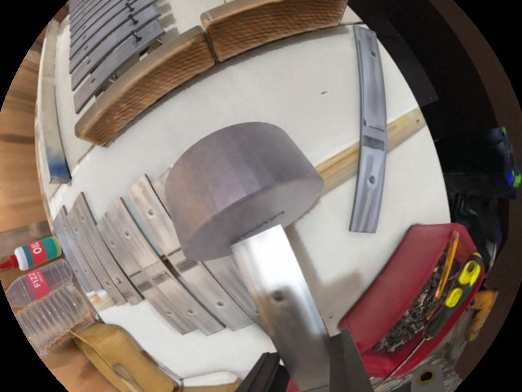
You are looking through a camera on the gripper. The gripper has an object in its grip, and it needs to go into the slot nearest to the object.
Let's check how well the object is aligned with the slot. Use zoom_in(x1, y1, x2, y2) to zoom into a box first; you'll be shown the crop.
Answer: zoom_in(170, 132, 430, 392)
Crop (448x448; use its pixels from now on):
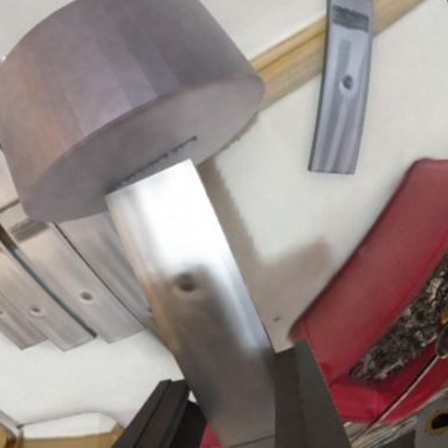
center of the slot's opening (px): [153, 163]
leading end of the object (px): [147, 178]
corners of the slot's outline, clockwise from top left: [107, 188], [195, 134], [198, 139], [114, 189]
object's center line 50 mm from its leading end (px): [204, 310]
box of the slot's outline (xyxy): [107, 134, 198, 189]
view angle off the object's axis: 83 degrees
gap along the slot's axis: 3 mm
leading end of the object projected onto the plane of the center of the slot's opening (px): [143, 170]
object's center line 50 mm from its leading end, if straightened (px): [220, 307]

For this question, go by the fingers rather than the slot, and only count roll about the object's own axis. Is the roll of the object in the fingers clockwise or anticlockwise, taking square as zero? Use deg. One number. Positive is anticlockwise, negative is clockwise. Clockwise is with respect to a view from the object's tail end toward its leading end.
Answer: -5

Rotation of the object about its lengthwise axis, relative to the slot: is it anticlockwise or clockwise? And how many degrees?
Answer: anticlockwise, 1 degree

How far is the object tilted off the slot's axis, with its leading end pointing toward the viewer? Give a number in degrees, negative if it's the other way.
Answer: 6

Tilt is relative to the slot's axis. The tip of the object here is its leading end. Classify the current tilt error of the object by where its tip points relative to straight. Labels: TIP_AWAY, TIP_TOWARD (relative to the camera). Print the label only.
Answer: TIP_TOWARD

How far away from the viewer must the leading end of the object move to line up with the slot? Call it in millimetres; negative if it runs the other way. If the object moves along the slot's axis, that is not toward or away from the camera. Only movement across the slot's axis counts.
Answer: -2

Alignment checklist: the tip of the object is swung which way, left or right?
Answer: right

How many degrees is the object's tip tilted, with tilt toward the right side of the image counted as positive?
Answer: 6°
